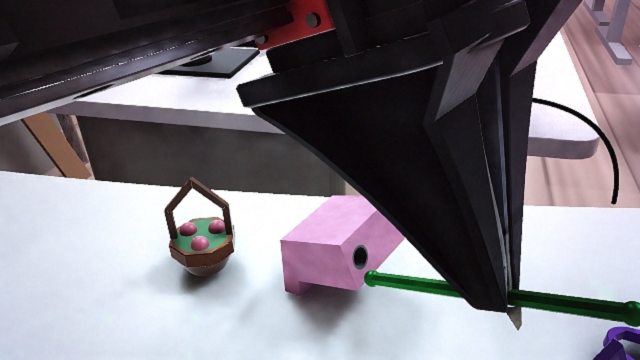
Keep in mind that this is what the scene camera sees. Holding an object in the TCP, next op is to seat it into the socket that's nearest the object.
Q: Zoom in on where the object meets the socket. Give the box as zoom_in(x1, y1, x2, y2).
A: zoom_in(310, 200, 450, 340)
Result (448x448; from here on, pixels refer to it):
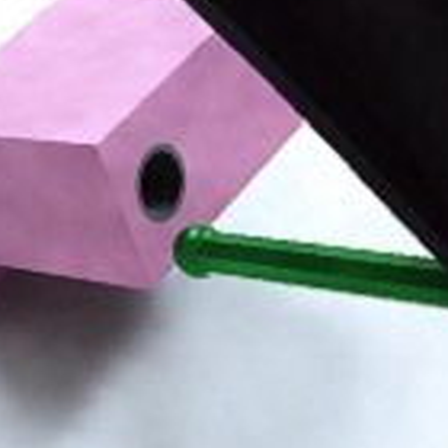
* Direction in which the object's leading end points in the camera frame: [-0.70, 0.03, 0.72]
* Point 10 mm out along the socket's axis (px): [240, 191]
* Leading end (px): [178, 248]
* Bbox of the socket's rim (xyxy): [140, 151, 181, 214]

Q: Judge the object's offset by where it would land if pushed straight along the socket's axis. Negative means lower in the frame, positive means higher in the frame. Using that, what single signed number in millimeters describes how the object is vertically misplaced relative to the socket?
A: -6 mm

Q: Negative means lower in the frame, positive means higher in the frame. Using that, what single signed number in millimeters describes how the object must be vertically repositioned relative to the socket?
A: +6 mm
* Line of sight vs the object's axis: 50 degrees
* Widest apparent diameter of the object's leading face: 49 px
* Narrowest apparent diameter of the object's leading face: 31 px
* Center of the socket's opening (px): [161, 182]
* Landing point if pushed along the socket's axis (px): [150, 244]
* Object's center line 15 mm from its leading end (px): [301, 265]
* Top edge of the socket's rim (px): [164, 151]

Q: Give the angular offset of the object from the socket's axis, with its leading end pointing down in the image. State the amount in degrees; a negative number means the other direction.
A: 0

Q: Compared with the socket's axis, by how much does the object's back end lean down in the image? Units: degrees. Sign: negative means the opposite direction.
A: 0
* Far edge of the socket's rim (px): [181, 185]
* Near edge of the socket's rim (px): [141, 179]
